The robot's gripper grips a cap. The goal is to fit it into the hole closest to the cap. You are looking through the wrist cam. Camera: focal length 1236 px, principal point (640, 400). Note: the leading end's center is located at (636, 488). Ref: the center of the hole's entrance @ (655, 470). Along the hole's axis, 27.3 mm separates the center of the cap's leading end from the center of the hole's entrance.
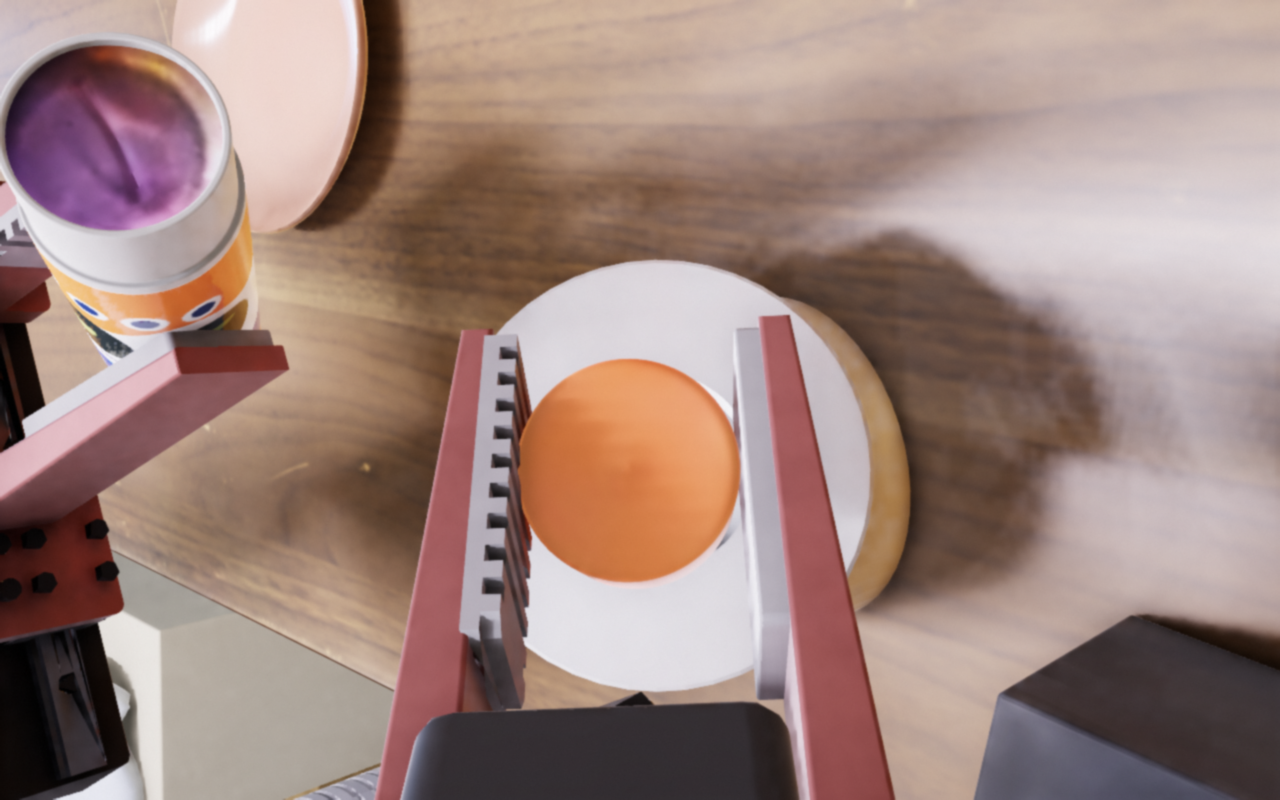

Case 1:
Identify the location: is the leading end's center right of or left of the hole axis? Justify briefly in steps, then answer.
Leading end at (636, 488), hole at (655, 470)
Gap along the axis ≈ 27.3 mm
Pushed straight in, it lands at (648, 498)
Its miss has a component of 7.7 px left
Scale that way ≈ 6.28 px/mm
Offset = 7.7 / 6.28 = 1.2 mm
So: Left

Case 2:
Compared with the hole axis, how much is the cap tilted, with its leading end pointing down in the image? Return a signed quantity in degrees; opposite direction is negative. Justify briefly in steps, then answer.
Leading end at (636, 488)
20 mm back along its center line: (629, 472)
If it were straight, that would be at (624, 478)
The difference has a component of 6.2 px up in the image
At about 8.26 px/mm, that's 6.2 / 8.26 = 0.8 mm
Its tail end leans asin(0.8 / 20) = 2° that way, so its leading end points down in the image
So: +2

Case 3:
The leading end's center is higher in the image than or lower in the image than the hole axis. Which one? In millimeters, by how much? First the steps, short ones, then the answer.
Leading end at (636, 488), hole at (655, 470)
Gap along the axis ≈ 27.3 mm
Pushed straight in, it lands at (648, 498)
Its miss has a component of 28.2 px down in the image
Scale that way ≈ 6.29 px/mm
Offset = 28.2 / 6.29 = 4.5 mm
So: Lower, 4.5 mm

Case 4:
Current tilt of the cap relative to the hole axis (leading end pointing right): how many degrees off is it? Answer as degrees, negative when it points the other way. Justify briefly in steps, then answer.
Leading end at (636, 488)
20 mm back along its center line: (629, 472)
If it were straight, that would be at (624, 478)
The difference has a component of 4.5 px right
At about 8.24 px/mm, that's 4.5 / 8.24 = 0.5 mm
Its tail end leans asin(0.5 / 20) = 1° that way, so its leading end points left
So: -1

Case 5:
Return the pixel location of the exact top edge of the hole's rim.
(655, 372)

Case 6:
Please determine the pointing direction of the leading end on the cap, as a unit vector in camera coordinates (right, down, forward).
[0.04, 0.17, 0.98]

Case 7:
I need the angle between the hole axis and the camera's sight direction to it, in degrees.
5°

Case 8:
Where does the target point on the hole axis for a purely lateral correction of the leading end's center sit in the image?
(644, 455)
